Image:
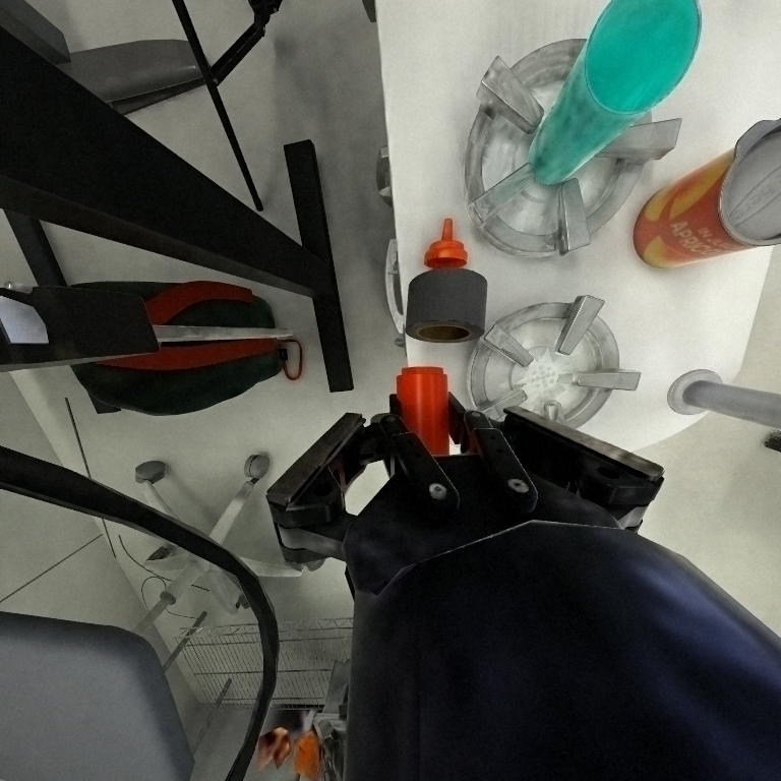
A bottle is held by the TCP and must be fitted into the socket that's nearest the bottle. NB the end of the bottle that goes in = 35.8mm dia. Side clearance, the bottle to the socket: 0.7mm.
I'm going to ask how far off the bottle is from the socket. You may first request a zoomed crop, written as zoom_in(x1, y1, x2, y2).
zoom_in(320, 260, 550, 490)
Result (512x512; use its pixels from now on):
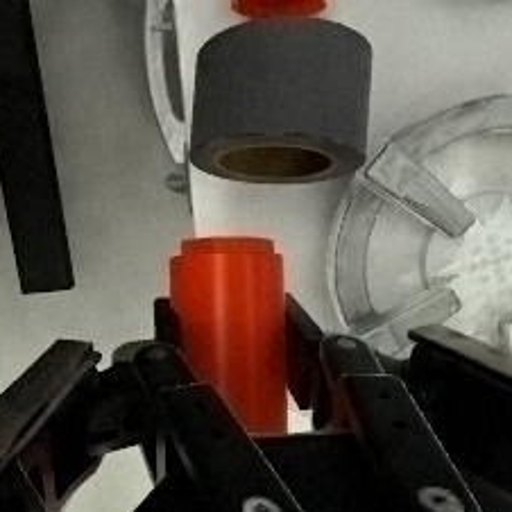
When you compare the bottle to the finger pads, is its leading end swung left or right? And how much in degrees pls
right, 2 deg
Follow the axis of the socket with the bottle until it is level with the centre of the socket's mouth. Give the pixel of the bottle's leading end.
(232, 149)
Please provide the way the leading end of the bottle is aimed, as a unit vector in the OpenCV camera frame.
[0.00, -1.00, 0.02]
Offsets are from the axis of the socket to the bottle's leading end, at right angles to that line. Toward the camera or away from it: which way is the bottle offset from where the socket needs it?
Toward
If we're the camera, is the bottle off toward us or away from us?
toward us
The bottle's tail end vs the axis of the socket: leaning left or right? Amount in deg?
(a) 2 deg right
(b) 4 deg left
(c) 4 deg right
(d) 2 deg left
c
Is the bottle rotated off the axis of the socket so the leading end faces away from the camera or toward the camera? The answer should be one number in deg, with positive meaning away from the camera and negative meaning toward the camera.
-1
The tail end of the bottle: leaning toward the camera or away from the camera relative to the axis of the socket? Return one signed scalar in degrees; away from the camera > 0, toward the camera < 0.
+1
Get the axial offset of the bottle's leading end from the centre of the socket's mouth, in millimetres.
29.5 mm
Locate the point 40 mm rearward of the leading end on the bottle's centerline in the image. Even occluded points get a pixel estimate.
(226, 369)
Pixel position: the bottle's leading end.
(225, 242)
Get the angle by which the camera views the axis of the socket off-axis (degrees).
74 deg
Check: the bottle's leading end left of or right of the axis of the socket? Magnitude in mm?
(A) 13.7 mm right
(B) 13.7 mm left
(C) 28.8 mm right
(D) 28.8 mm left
B
